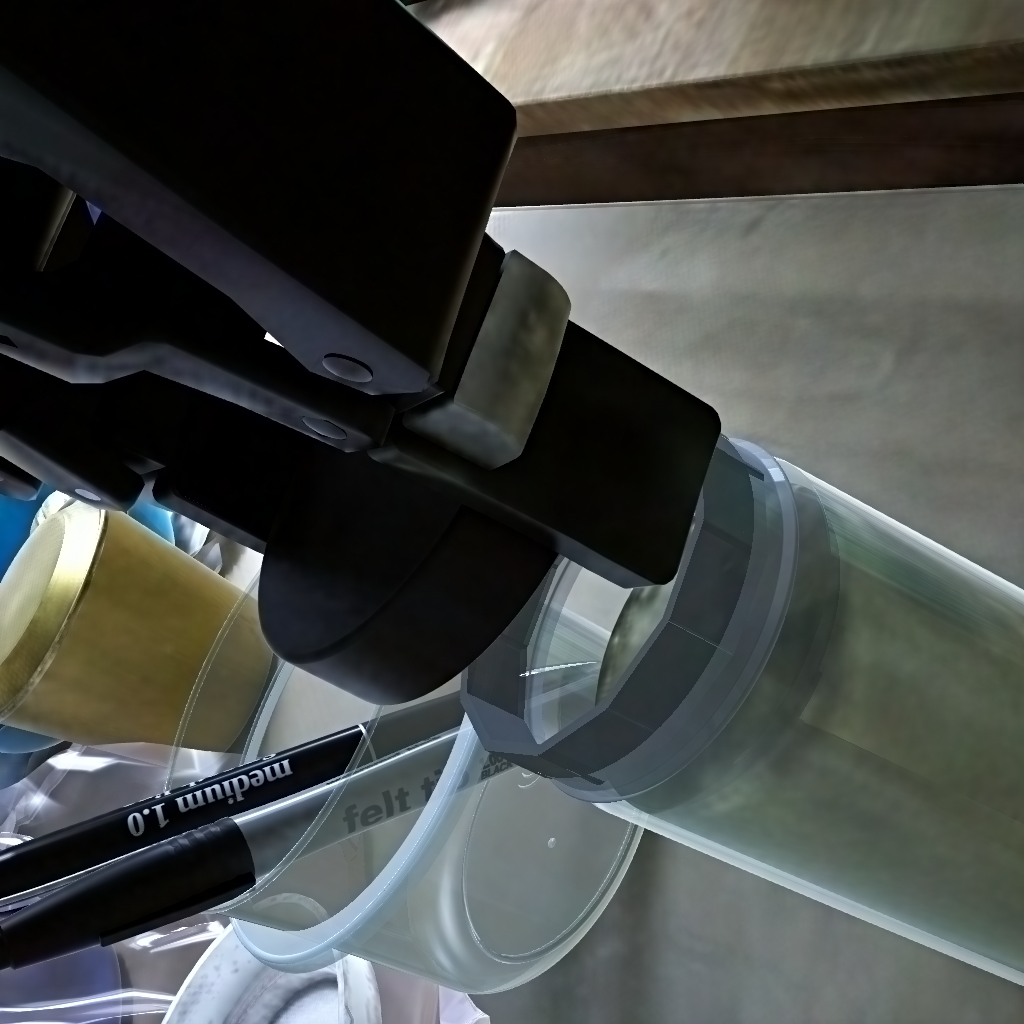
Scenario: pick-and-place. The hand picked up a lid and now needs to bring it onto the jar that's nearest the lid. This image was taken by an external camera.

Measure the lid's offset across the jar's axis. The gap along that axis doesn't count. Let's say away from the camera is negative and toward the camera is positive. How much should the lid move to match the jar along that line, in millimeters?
+9.3 mm
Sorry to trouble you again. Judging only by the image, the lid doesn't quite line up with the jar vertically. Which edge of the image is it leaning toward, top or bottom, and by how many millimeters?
Top, 0.6 mm
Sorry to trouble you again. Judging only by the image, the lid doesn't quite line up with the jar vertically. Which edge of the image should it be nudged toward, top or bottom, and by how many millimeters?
Bottom, 0.6 mm
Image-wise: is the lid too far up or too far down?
Too far up
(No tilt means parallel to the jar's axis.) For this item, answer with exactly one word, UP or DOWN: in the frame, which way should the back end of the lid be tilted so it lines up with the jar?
DOWN
